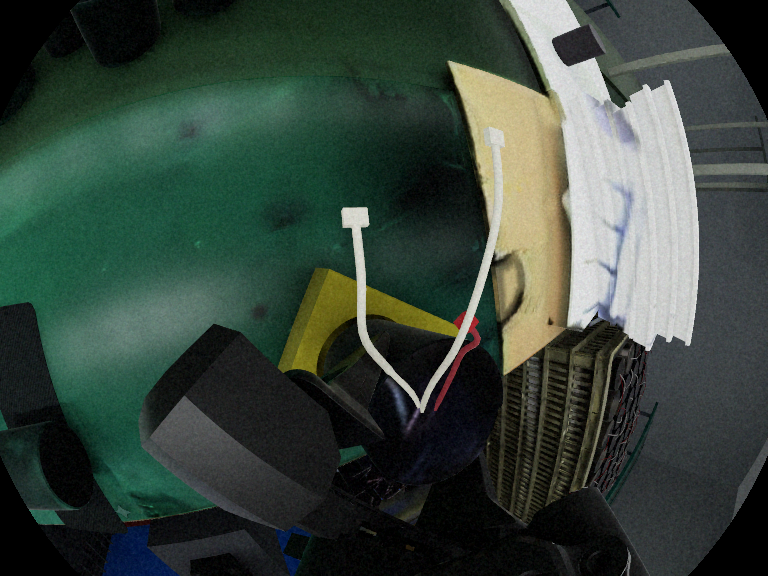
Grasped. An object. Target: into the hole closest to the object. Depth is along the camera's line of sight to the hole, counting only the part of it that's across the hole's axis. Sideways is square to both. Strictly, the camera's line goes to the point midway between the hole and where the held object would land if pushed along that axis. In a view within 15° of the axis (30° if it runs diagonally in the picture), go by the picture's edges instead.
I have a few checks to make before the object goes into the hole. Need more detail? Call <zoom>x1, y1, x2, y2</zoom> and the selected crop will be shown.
<zoom>280, 256, 600, 576</zoom>
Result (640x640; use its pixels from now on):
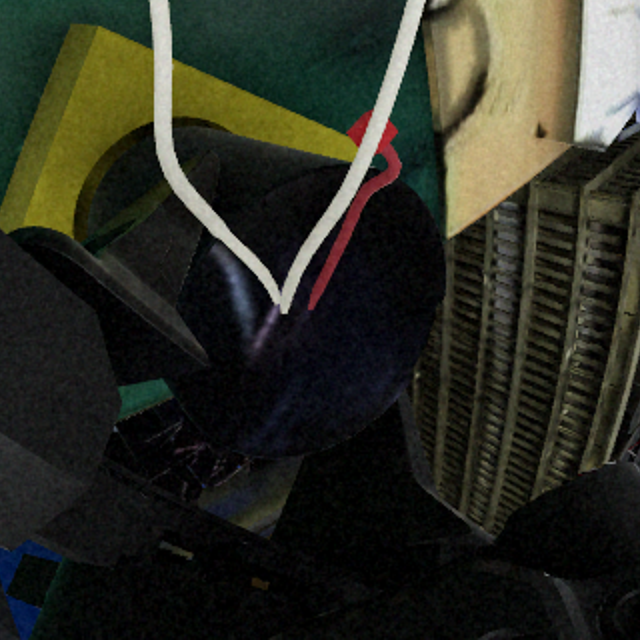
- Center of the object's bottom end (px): [185, 225]
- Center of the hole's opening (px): [175, 220]
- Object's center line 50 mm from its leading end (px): [240, 265]
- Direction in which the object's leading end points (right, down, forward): [-0.37, 0.02, 0.93]
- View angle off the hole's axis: 32 degrees
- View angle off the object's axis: 24 degrees
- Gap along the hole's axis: 7.8 mm
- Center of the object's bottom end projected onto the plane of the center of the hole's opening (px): [176, 219]
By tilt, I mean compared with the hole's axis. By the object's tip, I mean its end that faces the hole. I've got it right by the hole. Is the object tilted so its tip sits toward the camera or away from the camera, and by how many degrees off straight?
Tip away from the camera, 9°
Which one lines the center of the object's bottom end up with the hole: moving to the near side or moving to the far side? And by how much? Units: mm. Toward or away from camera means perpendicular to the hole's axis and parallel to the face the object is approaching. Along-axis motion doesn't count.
Near side, 0.1 mm
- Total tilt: 9 degrees
